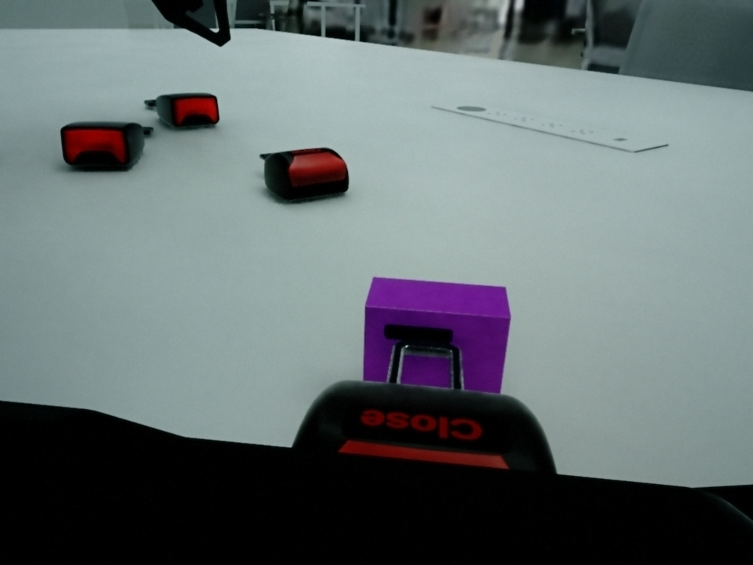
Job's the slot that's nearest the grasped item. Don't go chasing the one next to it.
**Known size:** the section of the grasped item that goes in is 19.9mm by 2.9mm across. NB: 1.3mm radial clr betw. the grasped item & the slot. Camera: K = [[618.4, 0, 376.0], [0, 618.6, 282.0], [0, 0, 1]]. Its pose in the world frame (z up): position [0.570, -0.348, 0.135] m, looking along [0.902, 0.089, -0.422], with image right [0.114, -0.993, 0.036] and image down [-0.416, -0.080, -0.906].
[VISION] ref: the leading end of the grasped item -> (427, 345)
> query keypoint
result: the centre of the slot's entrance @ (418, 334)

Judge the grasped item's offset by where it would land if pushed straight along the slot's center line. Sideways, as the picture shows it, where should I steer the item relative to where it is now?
Further left
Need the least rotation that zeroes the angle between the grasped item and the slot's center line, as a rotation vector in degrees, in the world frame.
[0, -4, -1]
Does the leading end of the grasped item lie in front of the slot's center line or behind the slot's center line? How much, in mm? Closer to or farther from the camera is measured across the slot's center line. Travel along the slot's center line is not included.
In front, 6.8 mm
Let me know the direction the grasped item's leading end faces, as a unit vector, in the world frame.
[1.00, 0.01, -0.08]
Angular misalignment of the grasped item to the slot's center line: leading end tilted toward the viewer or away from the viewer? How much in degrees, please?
Away, 4°
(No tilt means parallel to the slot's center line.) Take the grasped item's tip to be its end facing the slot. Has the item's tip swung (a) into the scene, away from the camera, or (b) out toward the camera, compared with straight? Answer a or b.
a
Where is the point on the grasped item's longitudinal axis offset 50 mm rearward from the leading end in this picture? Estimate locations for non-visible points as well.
(421, 445)
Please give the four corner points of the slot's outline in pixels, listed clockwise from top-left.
(384, 324), (453, 329), (451, 344), (383, 338)
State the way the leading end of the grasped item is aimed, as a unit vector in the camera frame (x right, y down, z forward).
[0.10, -0.35, 0.93]
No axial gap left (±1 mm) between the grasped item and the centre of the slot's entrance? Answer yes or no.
No
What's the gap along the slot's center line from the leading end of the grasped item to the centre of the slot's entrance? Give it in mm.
18.2 mm
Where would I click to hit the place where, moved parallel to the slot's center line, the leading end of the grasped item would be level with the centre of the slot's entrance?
(429, 316)
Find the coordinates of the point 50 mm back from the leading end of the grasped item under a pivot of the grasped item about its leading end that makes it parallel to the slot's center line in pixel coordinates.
(418, 459)
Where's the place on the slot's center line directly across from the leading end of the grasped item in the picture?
(414, 363)
